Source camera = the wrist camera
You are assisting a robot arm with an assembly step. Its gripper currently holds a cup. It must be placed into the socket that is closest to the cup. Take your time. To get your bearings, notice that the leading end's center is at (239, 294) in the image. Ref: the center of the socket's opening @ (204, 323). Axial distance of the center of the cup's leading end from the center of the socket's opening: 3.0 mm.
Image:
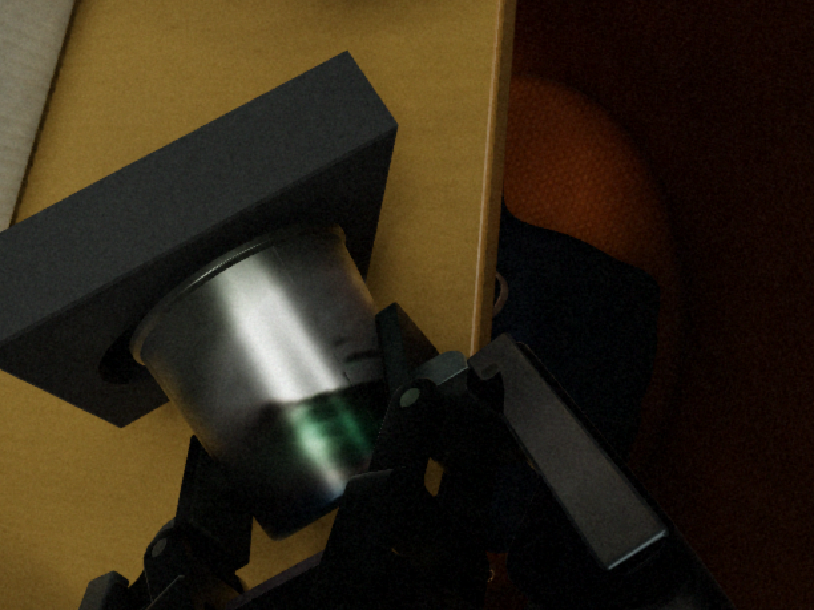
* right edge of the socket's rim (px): (302, 267)
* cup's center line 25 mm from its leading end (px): (285, 369)
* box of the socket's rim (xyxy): [98, 256, 302, 383]
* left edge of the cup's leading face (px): (134, 357)
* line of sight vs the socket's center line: 72°
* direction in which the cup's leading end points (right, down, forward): [-0.52, -0.83, 0.18]
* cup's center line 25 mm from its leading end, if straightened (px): (284, 369)
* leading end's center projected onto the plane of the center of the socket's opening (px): (234, 286)
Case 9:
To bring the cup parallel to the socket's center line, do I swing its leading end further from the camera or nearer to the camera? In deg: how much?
1° further
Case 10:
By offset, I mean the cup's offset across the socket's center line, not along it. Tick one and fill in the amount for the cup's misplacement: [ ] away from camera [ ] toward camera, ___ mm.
Toward camera, 17 mm
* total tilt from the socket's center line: 1°
